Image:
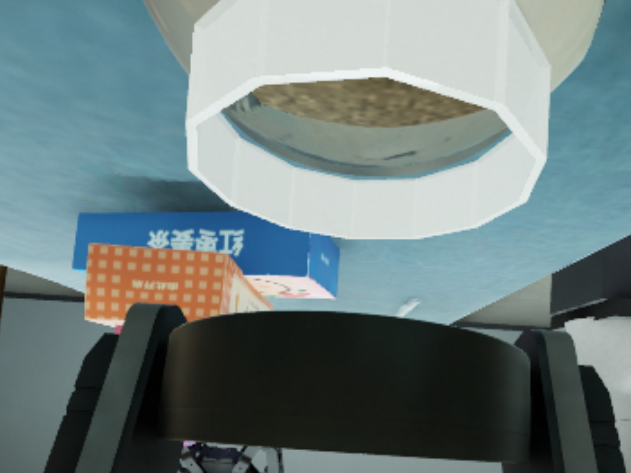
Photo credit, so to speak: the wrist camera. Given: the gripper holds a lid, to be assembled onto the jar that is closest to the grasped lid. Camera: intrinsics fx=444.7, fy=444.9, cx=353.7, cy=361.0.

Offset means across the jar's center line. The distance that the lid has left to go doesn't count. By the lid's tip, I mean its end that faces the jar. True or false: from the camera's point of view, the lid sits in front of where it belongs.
False

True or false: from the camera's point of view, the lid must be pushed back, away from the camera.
False

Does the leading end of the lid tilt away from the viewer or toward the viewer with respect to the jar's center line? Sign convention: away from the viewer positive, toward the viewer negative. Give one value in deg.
8

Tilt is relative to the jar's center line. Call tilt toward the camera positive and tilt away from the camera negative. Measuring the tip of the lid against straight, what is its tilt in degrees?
-8°
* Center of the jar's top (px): (362, 186)
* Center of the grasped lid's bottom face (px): (349, 361)
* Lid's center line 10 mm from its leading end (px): (346, 413)
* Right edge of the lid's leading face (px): (516, 372)
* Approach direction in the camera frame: [0.06, -1.00, 0.04]
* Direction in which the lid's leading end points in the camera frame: [0.07, -0.98, 0.19]
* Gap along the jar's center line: 29.9 mm
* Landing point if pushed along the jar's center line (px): (359, 209)
